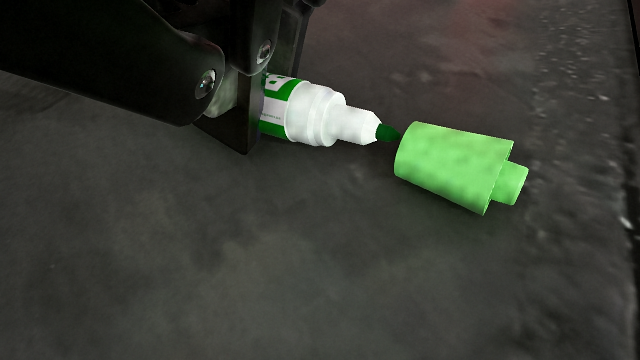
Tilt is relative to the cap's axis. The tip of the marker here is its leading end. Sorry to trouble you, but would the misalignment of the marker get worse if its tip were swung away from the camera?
Yes

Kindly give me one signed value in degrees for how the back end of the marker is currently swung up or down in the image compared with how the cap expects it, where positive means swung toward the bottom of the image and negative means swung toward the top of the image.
+4°

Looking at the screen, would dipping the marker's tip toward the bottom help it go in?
Yes

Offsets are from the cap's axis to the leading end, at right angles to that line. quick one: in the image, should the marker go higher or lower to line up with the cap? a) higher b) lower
b

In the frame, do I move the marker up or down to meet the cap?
down

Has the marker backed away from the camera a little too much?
No
